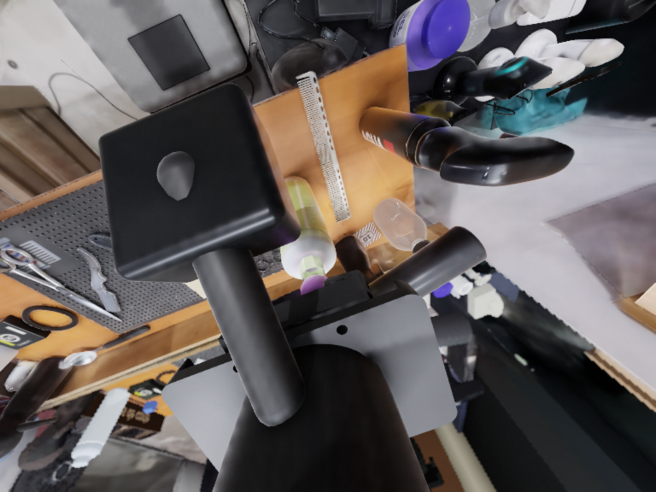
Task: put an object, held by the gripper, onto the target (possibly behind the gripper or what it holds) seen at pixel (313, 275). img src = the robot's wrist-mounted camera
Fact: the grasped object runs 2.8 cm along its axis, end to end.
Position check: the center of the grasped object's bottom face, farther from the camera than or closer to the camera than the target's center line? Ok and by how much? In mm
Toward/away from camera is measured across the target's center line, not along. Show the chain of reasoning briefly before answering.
Leading end at (316, 286), target at (313, 275)
Gap along the axis ≈ 5.8 mm
Pushed straight on, it lands at (315, 282)
Its miss has a component of 7.0 px farther from the camera
Scale that way ≈ 0.79 px/mm
Offset = 7.0 / 0.79 = 8.9 mm
Final answer: 8.9 mm farther
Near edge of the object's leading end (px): (313, 274)
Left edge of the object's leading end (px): (300, 290)
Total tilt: 7°
